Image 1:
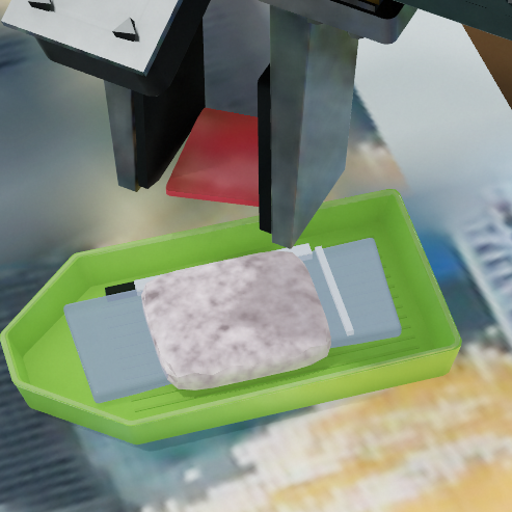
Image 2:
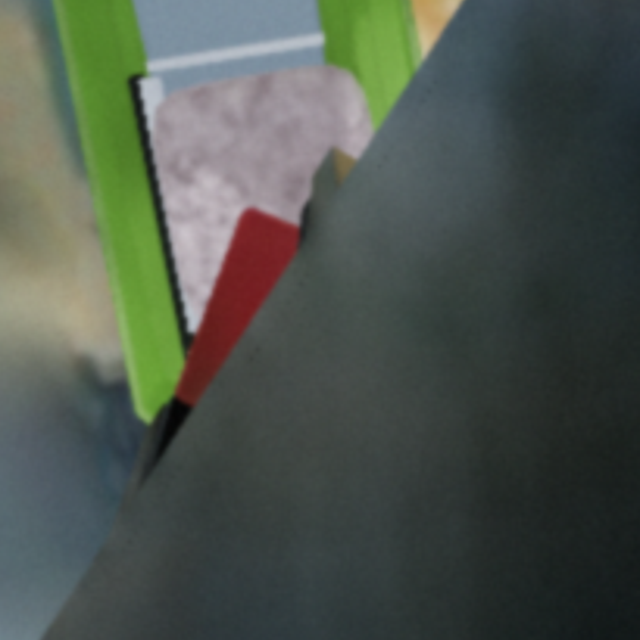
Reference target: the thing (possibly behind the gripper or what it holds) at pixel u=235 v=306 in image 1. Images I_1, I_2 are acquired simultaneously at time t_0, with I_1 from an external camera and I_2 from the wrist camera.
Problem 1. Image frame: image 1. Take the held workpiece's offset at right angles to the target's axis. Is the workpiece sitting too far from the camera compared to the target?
No

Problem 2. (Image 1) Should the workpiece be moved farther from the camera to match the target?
Yes

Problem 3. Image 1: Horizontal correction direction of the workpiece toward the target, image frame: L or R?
L

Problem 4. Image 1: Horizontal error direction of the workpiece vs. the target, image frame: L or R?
R

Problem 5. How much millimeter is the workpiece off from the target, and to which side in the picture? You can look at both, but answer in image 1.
2.2 mm to the right
